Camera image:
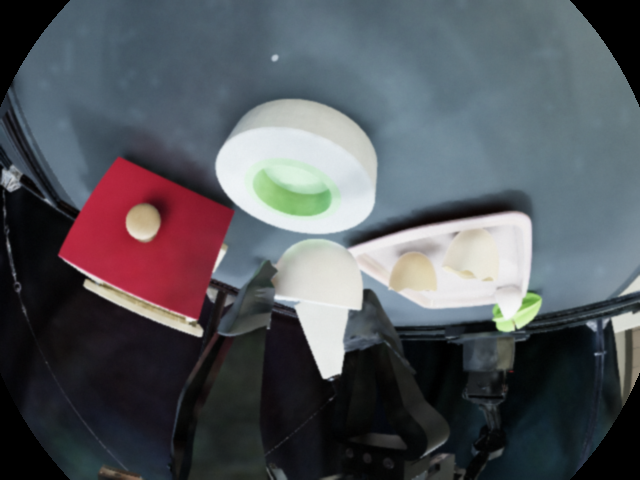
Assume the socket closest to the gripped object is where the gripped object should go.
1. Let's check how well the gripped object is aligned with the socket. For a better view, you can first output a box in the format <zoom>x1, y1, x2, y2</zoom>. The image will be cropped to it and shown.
<zoom>160, 90, 440, 370</zoom>
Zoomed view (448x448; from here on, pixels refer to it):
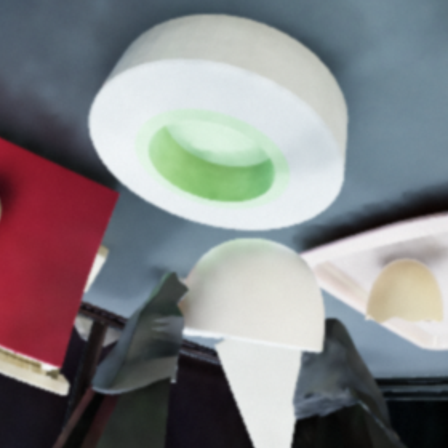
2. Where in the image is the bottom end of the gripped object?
[262, 243]
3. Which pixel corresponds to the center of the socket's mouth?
[210, 166]
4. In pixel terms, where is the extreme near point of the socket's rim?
[215, 123]
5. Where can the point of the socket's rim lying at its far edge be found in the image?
[205, 199]
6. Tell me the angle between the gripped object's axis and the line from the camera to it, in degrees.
74.8
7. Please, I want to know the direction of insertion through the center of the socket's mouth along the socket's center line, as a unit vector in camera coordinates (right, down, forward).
[0.19, -0.88, 0.43]
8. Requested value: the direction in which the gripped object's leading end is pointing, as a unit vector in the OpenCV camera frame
[0.17, -0.95, 0.27]
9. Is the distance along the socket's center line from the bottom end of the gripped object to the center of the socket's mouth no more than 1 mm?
no
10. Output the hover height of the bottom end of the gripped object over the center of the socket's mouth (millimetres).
23.7
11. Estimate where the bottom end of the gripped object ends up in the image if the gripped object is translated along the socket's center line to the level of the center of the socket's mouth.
[277, 173]
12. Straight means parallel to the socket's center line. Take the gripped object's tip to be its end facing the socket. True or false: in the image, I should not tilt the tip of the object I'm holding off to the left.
True
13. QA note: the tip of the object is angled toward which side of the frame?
Left
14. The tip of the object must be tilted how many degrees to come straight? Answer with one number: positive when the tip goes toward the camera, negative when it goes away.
-9.8°
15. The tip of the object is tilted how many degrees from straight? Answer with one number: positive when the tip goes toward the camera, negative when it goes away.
+9.8°
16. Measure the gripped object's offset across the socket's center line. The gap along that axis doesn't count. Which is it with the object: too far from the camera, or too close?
Too close to the camera, 5.2 mm.
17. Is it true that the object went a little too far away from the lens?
No
